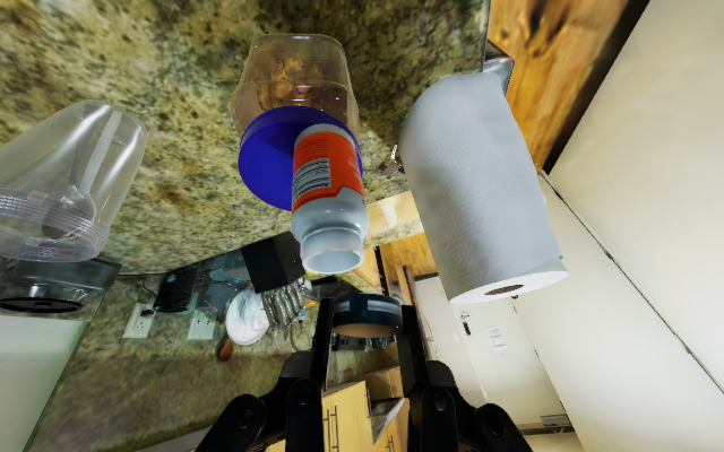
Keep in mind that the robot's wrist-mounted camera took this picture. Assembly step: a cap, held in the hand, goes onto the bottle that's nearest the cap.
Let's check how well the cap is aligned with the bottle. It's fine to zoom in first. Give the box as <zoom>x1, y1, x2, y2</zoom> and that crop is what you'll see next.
<zoom>260, 180, 440, 360</zoom>
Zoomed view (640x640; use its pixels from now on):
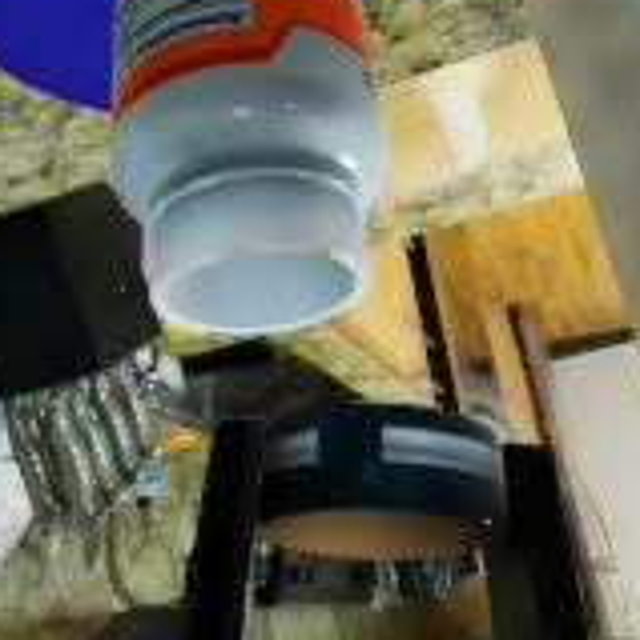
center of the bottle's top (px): [264, 293]
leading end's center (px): [379, 442]
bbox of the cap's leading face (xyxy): [259, 400, 500, 475]
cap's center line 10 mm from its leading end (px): [378, 509]
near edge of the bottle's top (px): [251, 245]
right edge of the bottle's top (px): [372, 280]
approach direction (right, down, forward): [-0.14, -0.84, 0.53]
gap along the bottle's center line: 0.0244 m
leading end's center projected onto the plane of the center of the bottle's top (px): [358, 302]
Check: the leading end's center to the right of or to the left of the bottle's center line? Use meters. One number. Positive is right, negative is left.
0.0158
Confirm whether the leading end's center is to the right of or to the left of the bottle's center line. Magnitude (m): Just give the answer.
right, 0.0158 m
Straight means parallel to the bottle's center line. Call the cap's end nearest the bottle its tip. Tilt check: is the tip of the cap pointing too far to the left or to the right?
right
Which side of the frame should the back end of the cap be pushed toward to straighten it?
Right
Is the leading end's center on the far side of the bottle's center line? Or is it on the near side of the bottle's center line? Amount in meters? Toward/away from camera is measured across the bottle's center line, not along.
far side, 0.0092 m
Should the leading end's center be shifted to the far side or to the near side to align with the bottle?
near side
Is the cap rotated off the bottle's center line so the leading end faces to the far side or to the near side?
far side
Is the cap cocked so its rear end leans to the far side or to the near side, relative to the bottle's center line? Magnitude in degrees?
near side, 5°
